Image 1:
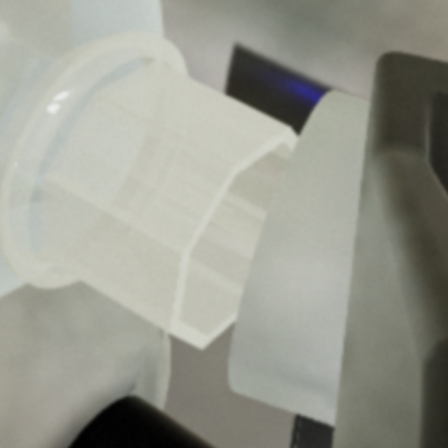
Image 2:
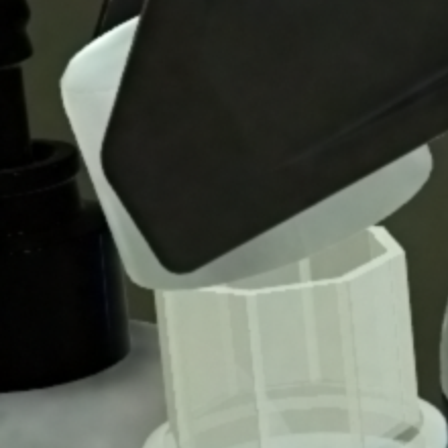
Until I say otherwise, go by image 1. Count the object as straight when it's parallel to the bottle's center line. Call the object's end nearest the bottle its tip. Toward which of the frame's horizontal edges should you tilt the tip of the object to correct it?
Toward the top edge
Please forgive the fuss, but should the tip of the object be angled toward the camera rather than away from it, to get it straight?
No
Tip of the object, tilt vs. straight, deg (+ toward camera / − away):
12°
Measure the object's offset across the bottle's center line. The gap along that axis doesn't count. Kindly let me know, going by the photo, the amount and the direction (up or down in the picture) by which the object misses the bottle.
Up, 1.8 mm
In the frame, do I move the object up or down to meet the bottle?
down
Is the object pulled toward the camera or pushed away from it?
pulled
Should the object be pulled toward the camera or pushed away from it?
pushed
